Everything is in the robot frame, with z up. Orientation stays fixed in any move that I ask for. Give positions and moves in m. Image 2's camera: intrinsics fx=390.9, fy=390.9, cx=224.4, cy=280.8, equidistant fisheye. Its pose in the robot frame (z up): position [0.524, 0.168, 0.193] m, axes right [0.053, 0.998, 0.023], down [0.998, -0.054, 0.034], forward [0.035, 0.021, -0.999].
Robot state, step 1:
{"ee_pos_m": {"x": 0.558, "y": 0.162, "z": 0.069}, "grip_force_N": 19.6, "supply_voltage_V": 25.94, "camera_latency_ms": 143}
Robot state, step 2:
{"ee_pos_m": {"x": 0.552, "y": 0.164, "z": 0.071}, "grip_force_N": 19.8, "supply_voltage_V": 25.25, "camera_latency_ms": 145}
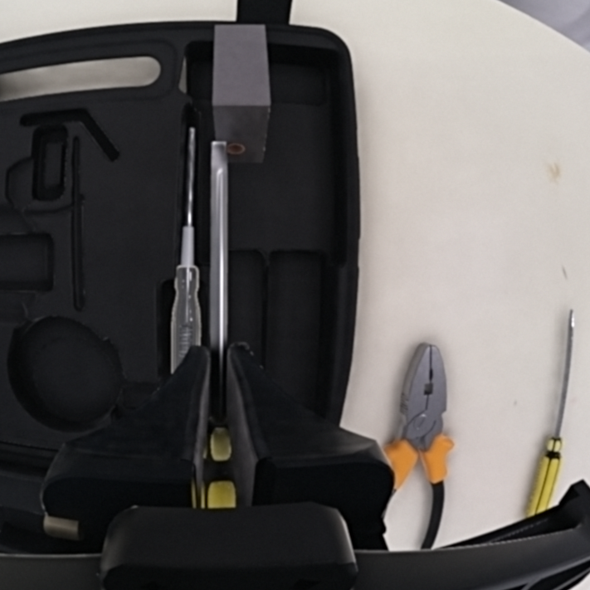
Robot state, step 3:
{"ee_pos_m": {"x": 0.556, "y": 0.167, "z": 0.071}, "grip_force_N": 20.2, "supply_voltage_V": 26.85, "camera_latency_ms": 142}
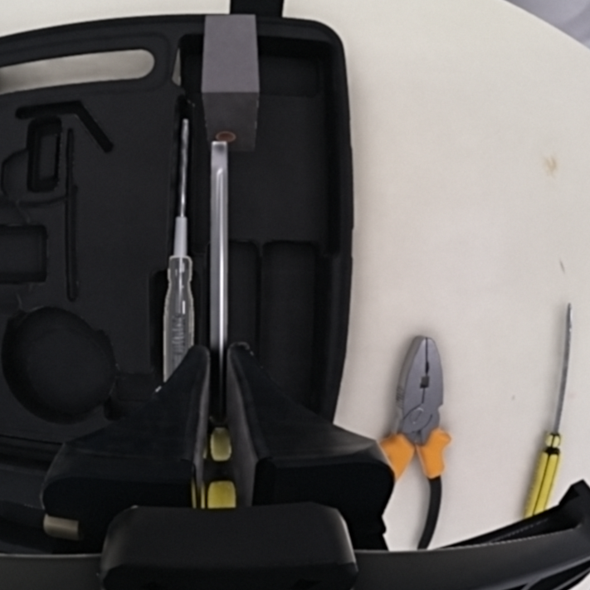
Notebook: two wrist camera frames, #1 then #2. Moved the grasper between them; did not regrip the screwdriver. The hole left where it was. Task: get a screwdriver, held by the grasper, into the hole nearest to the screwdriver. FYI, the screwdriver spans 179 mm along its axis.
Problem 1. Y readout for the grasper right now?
0.167 m
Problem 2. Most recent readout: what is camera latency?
142 ms
